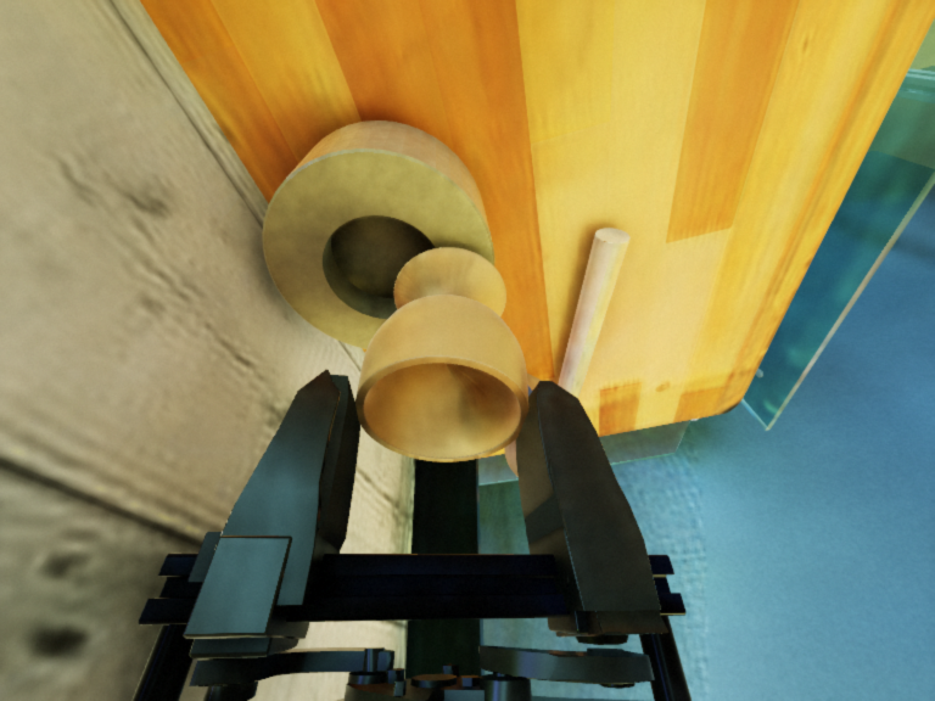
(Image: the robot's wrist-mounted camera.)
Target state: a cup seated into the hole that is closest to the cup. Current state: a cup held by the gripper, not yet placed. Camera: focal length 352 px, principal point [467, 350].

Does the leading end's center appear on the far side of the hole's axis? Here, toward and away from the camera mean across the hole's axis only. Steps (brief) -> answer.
Leading end at [450, 296], hole at [384, 273]
Gap along the axis ≈ 2.9 mm
Pushed straight in, it lands at [450, 292]
Its miss has a component of 12.7 px away from the camera
Scale that way ≈ 2.21 px/mm
Offset = 12.7 / 2.21 = 5.7 mm
Final answer: yes

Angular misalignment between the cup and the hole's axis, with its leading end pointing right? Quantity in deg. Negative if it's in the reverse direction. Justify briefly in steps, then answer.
Leading end at [450, 296]
50 mm back along its center line: [444, 396]
If it were straight, that would be at [455, 397]
The difference has a component of 12.0 px left
At about 3.47 px/mm, that's 12.0 / 3.47 = 3.5 mm
Its tail end leans asin(3.5 / 50) = 4° that way, so its leading end points right
Final answer: 4
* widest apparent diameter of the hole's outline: 123 px
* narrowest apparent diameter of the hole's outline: 101 px
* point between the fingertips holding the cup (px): [443, 398]
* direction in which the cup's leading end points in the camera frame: [0.00, -0.68, 0.73]
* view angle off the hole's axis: 33°
